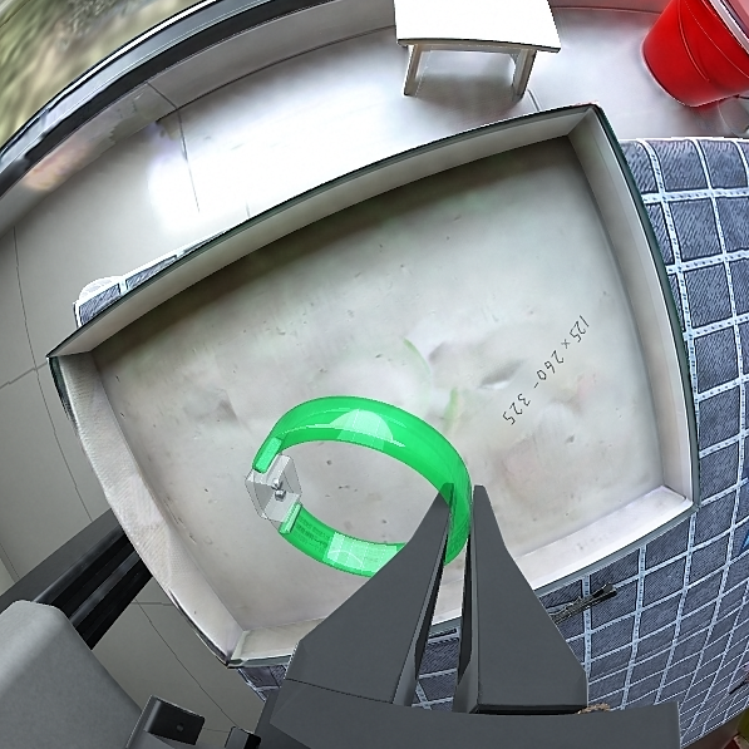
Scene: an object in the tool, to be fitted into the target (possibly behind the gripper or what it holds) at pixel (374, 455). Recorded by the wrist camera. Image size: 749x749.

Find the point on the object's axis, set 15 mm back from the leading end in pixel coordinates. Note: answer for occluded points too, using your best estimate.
[354, 521]

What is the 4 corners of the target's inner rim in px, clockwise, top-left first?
[47, 356], [595, 104], [701, 506], [228, 666]

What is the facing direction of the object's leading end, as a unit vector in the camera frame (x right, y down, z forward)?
[0.18, -0.52, 0.83]

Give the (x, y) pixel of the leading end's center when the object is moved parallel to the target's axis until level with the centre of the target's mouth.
[370, 460]

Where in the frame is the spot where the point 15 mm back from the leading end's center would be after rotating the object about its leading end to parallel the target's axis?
[361, 508]

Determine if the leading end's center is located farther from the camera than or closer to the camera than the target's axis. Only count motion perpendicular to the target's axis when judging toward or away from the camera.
farther

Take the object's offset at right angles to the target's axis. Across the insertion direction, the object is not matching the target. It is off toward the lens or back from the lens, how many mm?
Back from the lens, 2.2 mm.

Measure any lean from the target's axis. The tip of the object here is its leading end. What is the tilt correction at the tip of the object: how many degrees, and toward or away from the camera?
24.7° away from the camera

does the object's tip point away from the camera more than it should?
no

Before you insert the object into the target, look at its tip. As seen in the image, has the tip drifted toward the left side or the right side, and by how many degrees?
The right side, 6.2 degrees

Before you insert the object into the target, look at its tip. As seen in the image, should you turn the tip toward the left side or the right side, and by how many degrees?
The left side, 6.2 degrees

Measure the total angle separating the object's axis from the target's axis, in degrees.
25.4°
